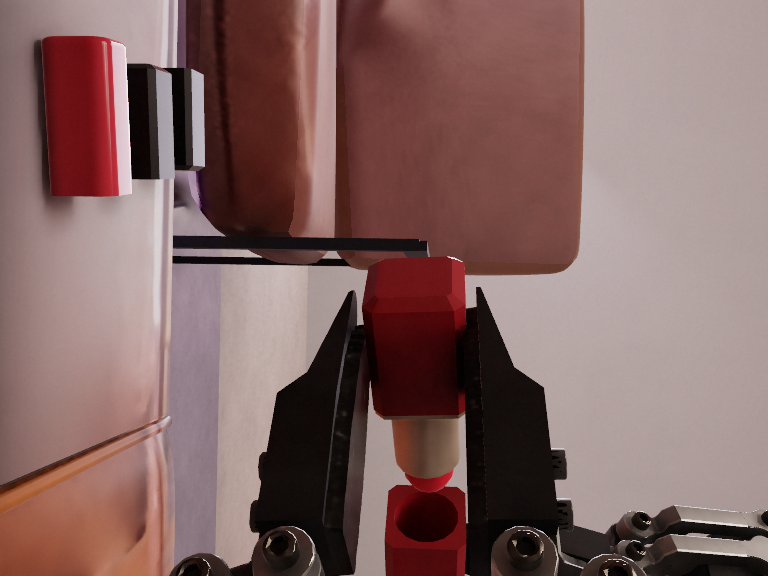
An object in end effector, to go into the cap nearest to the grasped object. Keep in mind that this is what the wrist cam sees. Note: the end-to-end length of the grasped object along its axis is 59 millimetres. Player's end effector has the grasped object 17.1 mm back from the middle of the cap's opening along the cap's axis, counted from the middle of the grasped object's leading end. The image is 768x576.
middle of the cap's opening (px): (426, 516)
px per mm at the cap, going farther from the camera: 3.1
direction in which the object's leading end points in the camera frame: [0.08, 0.84, 0.53]
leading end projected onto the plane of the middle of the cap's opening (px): (429, 529)
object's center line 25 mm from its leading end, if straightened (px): (430, 407)

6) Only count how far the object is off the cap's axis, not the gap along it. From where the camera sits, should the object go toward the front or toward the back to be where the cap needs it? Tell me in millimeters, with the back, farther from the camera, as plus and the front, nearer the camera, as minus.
+4.4 mm

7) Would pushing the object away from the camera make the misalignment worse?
No

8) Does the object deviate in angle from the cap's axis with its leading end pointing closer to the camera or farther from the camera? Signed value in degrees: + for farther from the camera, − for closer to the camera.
-2

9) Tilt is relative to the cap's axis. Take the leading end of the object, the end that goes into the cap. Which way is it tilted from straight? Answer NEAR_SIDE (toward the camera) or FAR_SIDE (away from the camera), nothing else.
NEAR_SIDE
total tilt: 4°
